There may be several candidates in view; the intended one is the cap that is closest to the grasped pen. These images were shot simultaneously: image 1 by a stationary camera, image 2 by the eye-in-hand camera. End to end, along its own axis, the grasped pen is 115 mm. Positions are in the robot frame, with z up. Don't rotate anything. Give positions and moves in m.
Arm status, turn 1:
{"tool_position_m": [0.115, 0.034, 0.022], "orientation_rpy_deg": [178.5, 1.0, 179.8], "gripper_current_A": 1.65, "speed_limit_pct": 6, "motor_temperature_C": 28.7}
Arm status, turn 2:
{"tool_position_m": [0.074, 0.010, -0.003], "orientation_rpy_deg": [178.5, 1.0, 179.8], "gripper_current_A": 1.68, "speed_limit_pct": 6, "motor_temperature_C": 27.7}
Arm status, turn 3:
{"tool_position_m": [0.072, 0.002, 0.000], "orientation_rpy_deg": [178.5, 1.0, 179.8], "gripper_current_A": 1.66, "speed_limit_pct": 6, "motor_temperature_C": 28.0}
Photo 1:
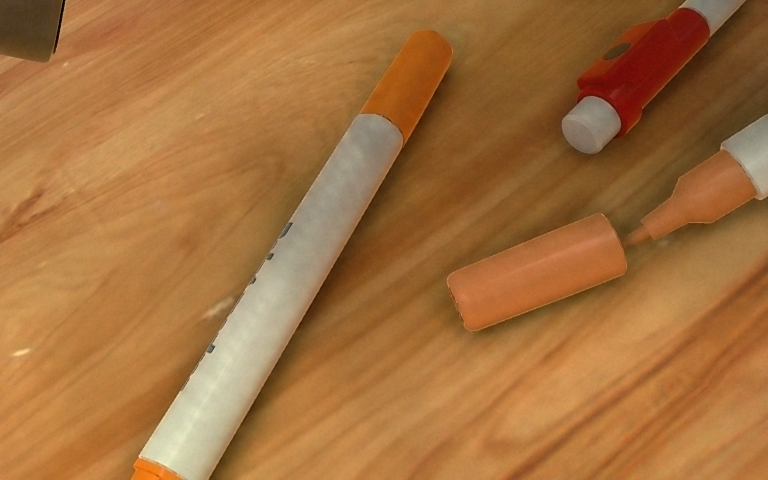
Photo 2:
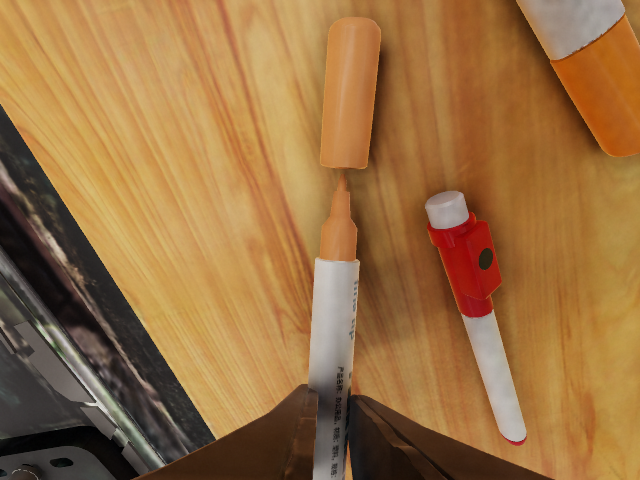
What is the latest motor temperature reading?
28.0 C
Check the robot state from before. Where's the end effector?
[0.072, 0.002, 0.000]
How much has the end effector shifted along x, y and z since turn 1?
[-0.043, -0.032, -0.022]
